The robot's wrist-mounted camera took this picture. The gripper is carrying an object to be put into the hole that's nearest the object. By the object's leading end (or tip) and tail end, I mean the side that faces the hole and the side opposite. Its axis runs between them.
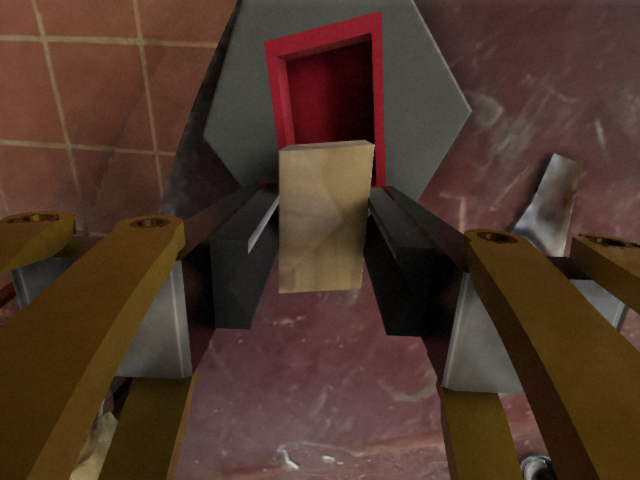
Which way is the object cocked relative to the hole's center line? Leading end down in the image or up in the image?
down
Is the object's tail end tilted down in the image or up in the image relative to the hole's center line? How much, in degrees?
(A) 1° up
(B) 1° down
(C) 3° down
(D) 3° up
D
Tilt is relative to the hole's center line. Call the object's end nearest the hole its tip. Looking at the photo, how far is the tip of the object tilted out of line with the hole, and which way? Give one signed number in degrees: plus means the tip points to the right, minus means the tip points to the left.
-7°
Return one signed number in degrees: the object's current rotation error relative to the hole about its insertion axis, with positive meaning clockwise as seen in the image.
8
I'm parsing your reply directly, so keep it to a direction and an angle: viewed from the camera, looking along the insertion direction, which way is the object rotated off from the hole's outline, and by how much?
clockwise 8°
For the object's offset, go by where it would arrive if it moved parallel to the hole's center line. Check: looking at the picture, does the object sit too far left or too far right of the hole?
Too far left
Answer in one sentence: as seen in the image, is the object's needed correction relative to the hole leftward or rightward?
Its needed correction is rightward.
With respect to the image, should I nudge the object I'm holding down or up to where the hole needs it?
up
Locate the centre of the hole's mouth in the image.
(328, 124)
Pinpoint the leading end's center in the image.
(323, 204)
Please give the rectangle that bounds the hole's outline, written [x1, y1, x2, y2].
[276, 32, 376, 199]
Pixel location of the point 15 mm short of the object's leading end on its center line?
(322, 214)
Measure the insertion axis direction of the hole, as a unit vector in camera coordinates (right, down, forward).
[0.13, -0.38, 0.91]
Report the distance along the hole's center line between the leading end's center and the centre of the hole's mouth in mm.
Hard to tell when looking along the axis: roughly 0 to 9 mm. A side view would settle it.
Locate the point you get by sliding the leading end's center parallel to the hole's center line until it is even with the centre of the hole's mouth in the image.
(324, 200)
